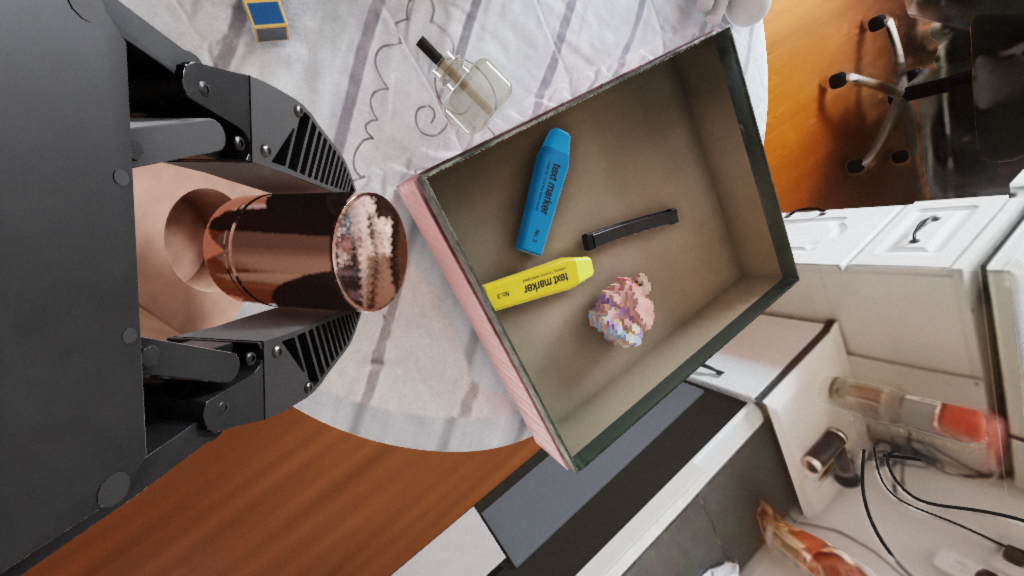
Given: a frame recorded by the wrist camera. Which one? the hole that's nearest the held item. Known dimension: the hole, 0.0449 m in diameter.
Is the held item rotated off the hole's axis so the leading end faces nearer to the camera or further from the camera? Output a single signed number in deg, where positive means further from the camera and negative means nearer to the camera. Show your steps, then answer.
If it were straight, the held item would be seen about 51° from end-on
It's seen about 40° from end-on
Its rear end leans 51 - 40 = 11° nearer to the camera, so its leading end points further from the camera
Final answer: 11
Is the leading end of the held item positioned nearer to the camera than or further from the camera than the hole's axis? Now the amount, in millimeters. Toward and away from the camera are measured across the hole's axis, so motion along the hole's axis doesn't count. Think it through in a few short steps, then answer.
Leading end at (255, 250), hole at (212, 240)
Gap along the axis ≈ 32.0 mm
Pushed straight in, it lands at (184, 247)
Its miss has a component of 28.3 px nearer to the camera
Scale that way ≈ 2.04 px/mm
Offset = 28.3 / 2.04 = 13.9 mm
Final answer: nearer, 13.9 mm
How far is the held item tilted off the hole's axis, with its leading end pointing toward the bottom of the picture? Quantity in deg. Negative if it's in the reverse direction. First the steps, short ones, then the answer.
Leading end at (255, 250)
50 mm back along its center line: (359, 252)
If it were straight, that would be at (374, 255)
The difference has a component of 2.6 px toward the top of the picture
At about 2.7 px/mm, that's 2.6 / 2.7 = 1.0 mm
Its rear end leans asin(1.0 / 50) = 1° that way, so its leading end points toward the bottom of the picture
Final answer: 1
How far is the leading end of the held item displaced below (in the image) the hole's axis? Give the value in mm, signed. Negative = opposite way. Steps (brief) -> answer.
Leading end at (255, 250), hole at (212, 240)
Gap along the axis ≈ 32.0 mm
Pushed straight in, it lands at (184, 247)
Its miss has a component of 7.8 px toward the bottom of the picture
Scale that way ≈ 2.37 px/mm
Offset = 7.8 / 2.37 = 3.3 mm
Final answer: 3.3
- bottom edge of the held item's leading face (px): (256, 303)
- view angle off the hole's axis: 47°
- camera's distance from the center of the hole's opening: 23.0 cm
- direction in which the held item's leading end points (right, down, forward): [-0.95, -0.04, 0.32]
